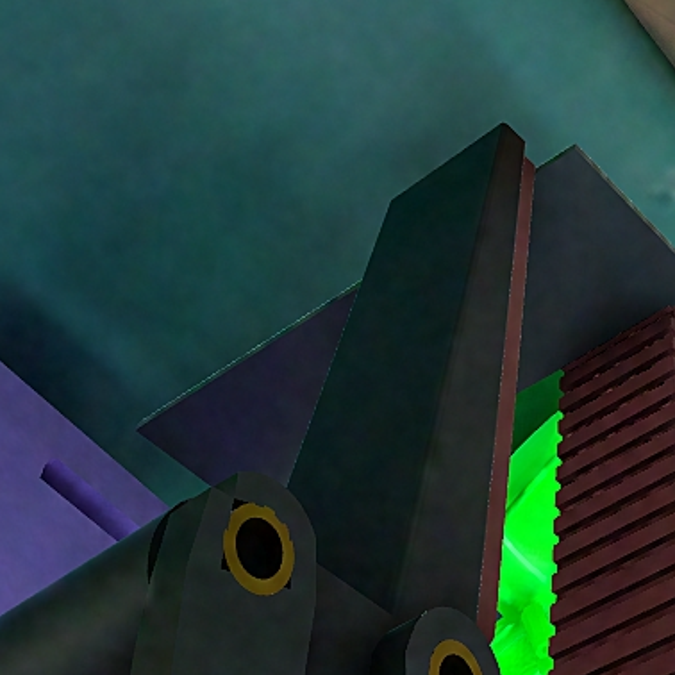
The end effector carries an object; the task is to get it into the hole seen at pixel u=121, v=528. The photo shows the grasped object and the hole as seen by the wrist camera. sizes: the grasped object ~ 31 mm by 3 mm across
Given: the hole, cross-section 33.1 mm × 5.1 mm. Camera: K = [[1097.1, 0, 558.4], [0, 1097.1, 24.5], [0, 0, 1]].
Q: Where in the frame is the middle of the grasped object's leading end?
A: (207, 474)

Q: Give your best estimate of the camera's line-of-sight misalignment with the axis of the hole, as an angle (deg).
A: 54

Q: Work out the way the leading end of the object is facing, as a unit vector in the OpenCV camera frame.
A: [-0.78, 0.54, 0.33]

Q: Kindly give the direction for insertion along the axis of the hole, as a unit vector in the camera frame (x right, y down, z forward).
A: [-0.84, 0.52, 0.10]

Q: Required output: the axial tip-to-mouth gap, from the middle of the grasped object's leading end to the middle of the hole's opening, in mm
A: 4.5

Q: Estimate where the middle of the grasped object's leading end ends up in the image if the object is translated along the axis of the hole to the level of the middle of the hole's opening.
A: (186, 487)

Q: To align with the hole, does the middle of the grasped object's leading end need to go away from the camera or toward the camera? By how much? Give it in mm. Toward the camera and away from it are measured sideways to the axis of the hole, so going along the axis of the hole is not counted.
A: 19.6 mm toward

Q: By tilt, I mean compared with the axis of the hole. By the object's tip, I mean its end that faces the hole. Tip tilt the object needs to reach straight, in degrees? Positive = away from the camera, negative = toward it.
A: -14°

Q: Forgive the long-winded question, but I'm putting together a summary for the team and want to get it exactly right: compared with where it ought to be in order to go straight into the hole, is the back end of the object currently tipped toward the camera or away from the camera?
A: Toward

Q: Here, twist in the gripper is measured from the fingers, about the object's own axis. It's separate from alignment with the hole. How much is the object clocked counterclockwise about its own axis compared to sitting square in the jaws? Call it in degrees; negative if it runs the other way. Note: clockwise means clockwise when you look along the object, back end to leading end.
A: -1

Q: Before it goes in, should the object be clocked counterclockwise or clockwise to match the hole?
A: counterclockwise

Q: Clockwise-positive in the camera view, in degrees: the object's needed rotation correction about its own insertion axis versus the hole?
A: -2°
